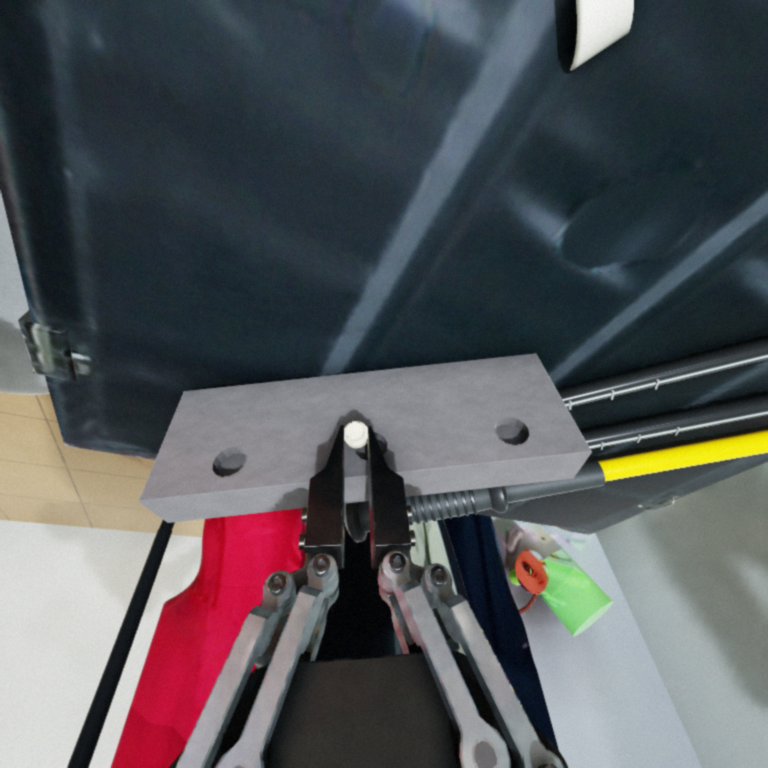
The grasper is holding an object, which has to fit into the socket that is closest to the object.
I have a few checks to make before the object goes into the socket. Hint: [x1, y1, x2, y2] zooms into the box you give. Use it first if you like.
[300, 390, 410, 500]
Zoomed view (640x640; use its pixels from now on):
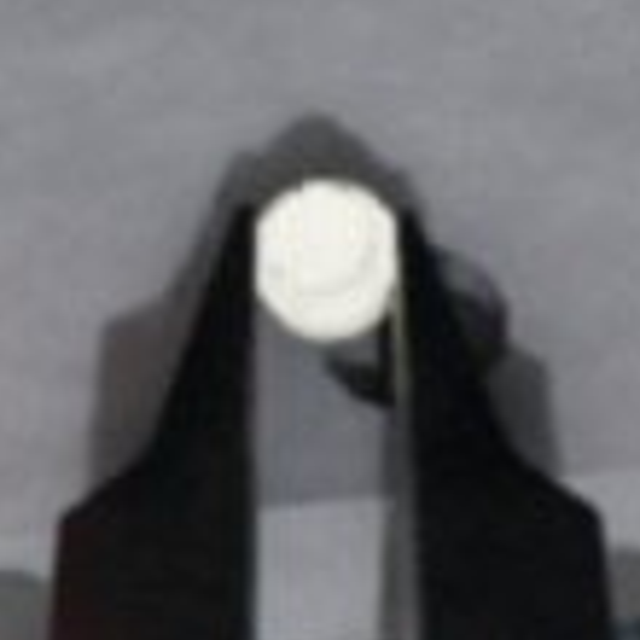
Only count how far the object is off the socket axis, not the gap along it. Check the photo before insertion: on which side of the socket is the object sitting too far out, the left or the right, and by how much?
The left, 6 mm
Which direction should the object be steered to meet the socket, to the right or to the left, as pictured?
It should be steered to the right.
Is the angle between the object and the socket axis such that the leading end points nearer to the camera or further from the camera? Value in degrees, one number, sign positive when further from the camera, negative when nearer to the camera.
+18.7
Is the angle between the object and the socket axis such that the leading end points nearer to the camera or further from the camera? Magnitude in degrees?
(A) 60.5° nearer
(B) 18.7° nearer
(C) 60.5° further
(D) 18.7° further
D
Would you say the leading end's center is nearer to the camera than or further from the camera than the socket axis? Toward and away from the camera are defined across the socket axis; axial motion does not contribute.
Further
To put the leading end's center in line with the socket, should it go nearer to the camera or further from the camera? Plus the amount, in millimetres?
Nearer, 4 mm
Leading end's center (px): (332, 270)
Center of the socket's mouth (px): (412, 325)
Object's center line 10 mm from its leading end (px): (317, 236)
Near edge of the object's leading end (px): (346, 340)
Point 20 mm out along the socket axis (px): (386, 181)
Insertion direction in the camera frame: [0.07, 0.67, 0.74]
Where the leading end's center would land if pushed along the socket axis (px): (338, 298)
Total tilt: 18.8°
